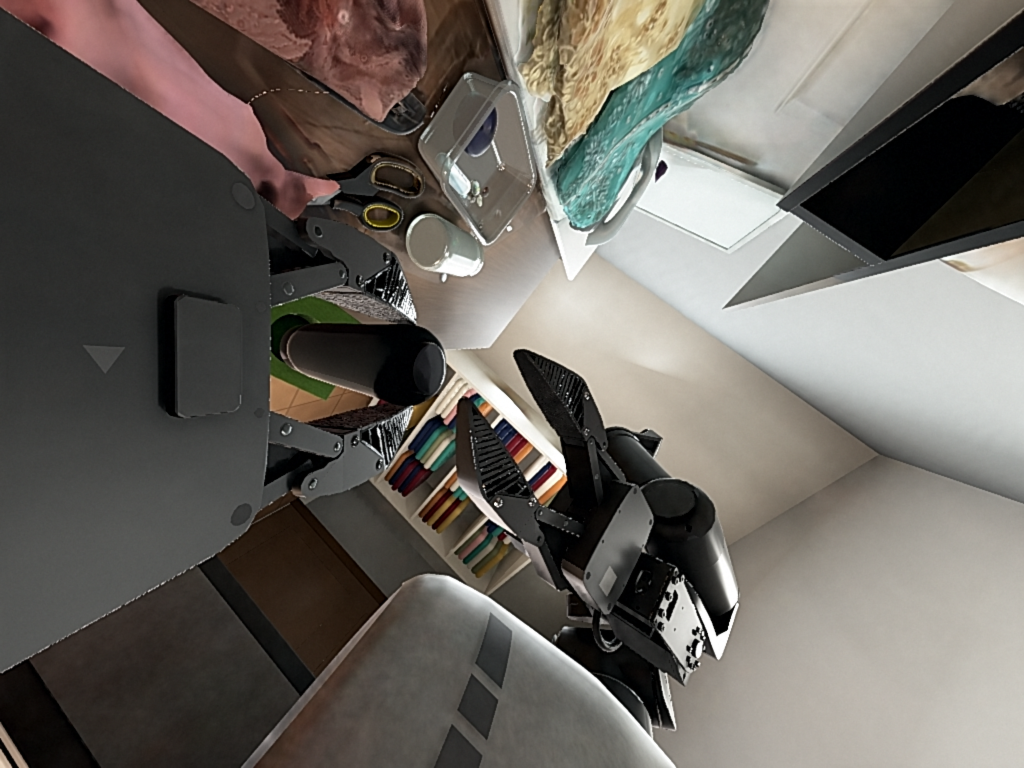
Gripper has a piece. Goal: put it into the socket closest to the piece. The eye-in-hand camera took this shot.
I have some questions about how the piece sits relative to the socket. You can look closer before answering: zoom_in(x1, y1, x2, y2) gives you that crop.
zoom_in(230, 220, 490, 480)
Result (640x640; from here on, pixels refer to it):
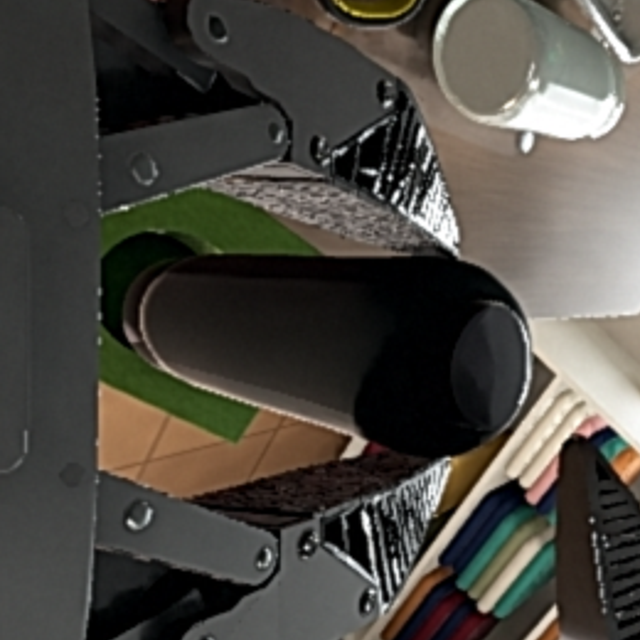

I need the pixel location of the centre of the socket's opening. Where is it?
(172, 296)

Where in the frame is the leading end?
(188, 316)

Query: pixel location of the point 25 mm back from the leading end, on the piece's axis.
(233, 323)

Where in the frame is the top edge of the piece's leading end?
(180, 256)

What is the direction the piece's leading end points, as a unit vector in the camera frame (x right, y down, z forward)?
[-0.87, -0.15, 0.48]

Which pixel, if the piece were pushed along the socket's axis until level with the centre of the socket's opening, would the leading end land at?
(169, 312)

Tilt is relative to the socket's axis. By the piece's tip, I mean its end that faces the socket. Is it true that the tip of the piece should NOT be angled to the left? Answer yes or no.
yes

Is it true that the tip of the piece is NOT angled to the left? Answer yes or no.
no

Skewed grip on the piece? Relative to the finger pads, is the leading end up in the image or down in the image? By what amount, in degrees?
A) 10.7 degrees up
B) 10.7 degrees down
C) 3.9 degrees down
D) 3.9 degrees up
D

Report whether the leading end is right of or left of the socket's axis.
left

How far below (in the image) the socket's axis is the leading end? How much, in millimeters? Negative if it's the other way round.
5.2

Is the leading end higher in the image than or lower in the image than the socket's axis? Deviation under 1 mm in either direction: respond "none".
lower

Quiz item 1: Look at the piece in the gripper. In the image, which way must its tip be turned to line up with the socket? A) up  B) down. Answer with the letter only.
B

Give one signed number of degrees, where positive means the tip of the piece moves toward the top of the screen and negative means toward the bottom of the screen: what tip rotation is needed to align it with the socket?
-2.1
